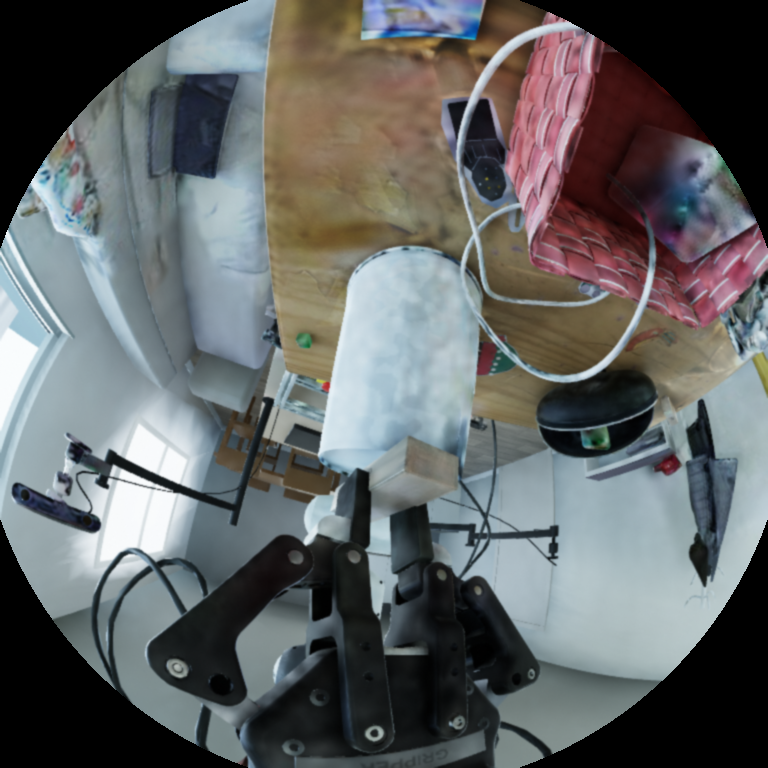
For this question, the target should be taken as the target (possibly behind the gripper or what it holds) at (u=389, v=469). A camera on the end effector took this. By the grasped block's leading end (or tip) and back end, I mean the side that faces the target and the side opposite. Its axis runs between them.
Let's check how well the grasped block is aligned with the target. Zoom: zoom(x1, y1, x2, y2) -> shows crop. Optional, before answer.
zoom(260, 300, 580, 620)
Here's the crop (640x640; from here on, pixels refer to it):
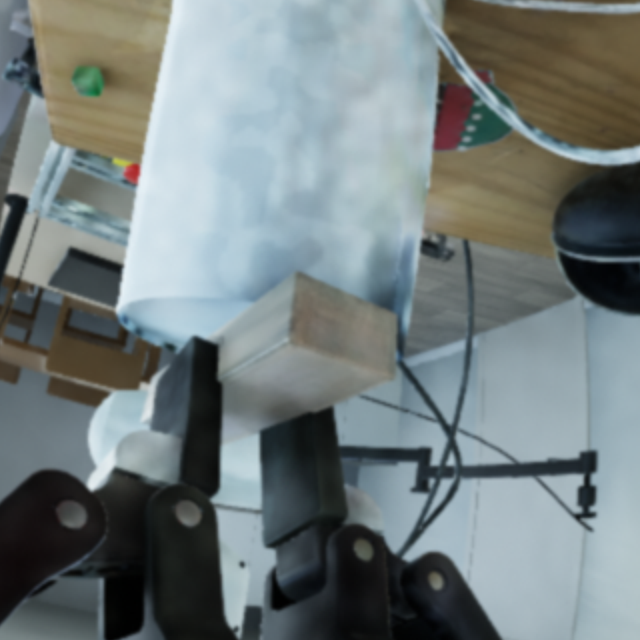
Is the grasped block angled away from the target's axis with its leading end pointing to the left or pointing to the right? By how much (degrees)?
1 degree right
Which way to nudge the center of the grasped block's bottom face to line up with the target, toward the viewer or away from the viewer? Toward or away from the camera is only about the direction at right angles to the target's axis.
Away
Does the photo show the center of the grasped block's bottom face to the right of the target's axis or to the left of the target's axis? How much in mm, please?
1.1 mm left
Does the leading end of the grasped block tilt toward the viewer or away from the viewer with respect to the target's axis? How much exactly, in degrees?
12 degrees away
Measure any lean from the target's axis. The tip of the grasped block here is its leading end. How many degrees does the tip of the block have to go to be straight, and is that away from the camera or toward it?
12°, toward the camera
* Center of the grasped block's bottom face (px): (253, 352)
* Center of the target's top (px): (259, 339)
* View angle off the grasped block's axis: 65 degrees
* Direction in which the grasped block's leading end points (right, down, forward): [0.16, -0.71, 0.68]
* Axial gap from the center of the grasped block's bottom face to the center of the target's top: 9.5 mm
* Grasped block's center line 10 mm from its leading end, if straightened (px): (246, 393)
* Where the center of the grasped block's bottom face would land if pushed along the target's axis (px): (259, 315)
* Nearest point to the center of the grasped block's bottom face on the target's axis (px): (254, 371)
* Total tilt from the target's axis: 12 degrees
